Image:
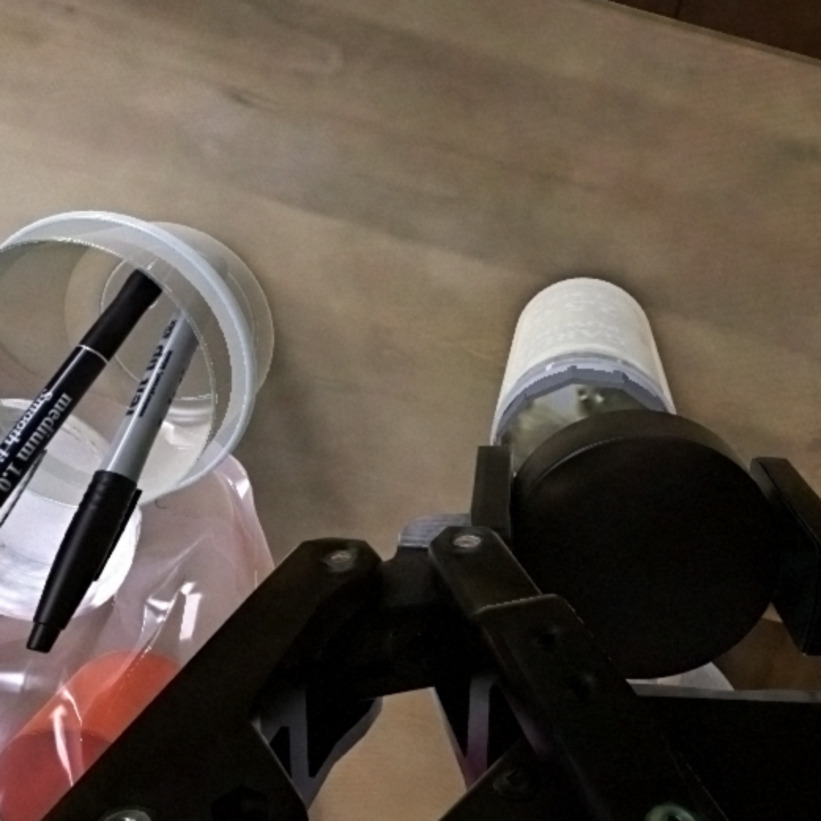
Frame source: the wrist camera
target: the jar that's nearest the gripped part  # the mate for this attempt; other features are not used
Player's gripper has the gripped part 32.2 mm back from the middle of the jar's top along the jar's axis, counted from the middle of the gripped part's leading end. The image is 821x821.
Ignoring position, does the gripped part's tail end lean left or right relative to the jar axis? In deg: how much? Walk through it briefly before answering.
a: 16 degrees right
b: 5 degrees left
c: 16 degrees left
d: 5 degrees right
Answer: Leading end at (631, 528)
10 mm back along its center line: (640, 554)
If it were straight, that would be at (636, 555)
The difference has a component of 4.1 px right
At about 5.37 px/mm, that's 4.1 / 5.37 = 0.8 mm
Its tail end leans asin(0.8 / 10) = 5° that way, so its leading end points left
=> d
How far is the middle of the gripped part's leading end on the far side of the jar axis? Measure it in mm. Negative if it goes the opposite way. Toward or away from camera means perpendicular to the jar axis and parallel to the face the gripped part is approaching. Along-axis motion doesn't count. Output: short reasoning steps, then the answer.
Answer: Leading end at (631, 528), jar at (586, 468)
Gap along the axis ≈ 32.2 mm
Pushed straight on, it lands at (619, 460)
Its miss has a component of 4.1 px to the near side
Scale that way ≈ 3.81 px/mm
Offset = 4.1 / 3.81 = 1.1 mm
=> -1.1
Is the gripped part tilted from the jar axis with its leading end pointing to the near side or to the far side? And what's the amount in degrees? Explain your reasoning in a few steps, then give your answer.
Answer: If it were straight, the gripped part would be seen about 30° from end-on
It's seen about 30° from end-on
Its tail end leans 30 - 30 = 0°
=> 0 degrees
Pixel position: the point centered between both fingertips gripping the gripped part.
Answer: (622, 488)
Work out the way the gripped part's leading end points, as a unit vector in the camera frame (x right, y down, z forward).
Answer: [0.02, -0.28, 0.96]
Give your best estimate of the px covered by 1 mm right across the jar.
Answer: 4.2
